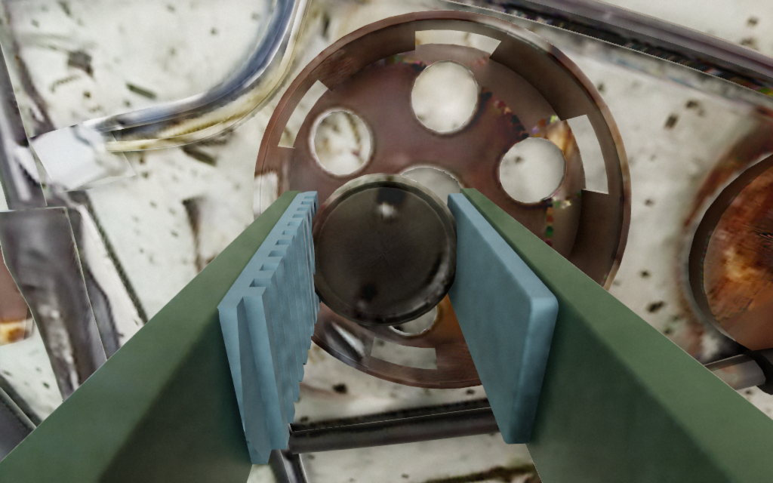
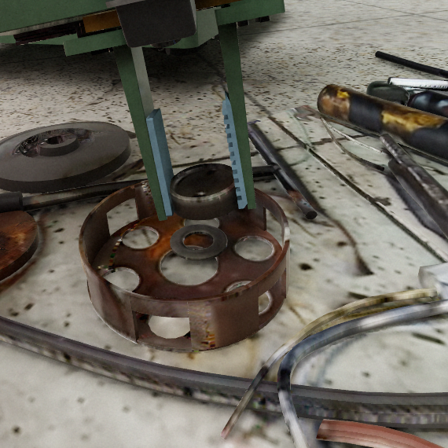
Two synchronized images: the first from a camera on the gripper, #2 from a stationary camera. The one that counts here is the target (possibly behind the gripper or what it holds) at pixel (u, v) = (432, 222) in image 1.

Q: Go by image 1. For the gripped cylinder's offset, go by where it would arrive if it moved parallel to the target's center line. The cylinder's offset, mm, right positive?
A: -12.2 mm
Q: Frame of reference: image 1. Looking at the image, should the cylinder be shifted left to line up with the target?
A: No
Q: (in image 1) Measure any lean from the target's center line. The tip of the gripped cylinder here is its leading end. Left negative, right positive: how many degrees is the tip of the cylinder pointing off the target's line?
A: -8°
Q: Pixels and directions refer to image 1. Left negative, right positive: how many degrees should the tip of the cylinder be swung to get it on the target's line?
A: 8°
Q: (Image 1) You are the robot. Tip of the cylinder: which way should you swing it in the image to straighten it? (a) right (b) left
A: a
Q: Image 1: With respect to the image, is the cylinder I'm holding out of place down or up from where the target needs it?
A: down
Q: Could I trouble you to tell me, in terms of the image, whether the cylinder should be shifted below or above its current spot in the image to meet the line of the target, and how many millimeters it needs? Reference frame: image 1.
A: Above, 2.9 mm
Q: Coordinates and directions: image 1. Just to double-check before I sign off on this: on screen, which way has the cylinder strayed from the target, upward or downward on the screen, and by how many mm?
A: Downward, 2.9 mm
